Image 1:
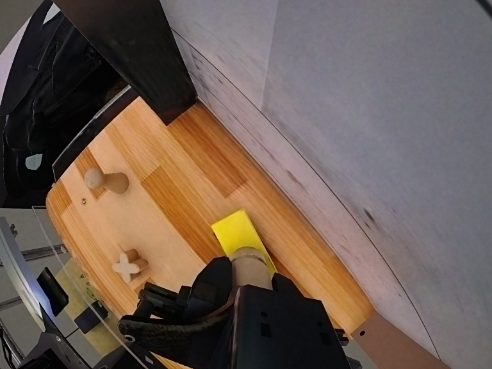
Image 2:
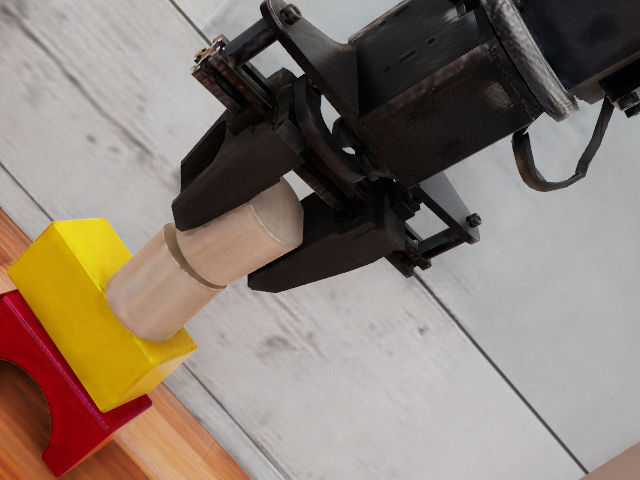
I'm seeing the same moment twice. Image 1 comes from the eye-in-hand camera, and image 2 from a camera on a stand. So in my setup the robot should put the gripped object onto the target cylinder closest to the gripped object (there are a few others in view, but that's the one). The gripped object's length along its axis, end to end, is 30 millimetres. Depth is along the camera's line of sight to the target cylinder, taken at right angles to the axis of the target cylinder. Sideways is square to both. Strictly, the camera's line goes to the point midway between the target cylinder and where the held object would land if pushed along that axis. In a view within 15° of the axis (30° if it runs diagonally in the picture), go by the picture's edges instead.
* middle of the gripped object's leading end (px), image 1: (247, 277)
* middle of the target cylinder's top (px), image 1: (247, 274)
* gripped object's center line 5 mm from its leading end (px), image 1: (247, 281)
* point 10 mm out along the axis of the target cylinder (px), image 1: (247, 279)
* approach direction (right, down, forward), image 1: [0.00, 0.09, 1.00]
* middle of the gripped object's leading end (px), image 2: (207, 245)
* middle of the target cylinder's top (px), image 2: (197, 255)
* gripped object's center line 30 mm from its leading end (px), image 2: (277, 203)
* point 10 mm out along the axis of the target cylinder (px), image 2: (218, 235)
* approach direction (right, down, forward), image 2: [-0.72, 0.62, 0.31]
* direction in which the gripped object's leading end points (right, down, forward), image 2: [-0.78, 0.43, 0.46]
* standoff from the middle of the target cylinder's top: 5.2 mm
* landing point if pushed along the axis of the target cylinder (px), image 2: (197, 255)
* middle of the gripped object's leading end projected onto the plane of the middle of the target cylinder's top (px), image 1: (247, 275)

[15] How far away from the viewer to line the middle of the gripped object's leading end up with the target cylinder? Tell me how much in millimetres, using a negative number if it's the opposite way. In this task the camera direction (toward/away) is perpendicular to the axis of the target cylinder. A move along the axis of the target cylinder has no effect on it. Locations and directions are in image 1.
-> -0.1

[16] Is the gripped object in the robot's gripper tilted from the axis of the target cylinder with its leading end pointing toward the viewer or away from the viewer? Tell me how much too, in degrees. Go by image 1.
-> toward, 14°

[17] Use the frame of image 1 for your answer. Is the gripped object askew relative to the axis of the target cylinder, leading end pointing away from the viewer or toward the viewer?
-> toward

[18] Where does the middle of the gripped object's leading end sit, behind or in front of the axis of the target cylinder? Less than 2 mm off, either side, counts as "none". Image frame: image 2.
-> none
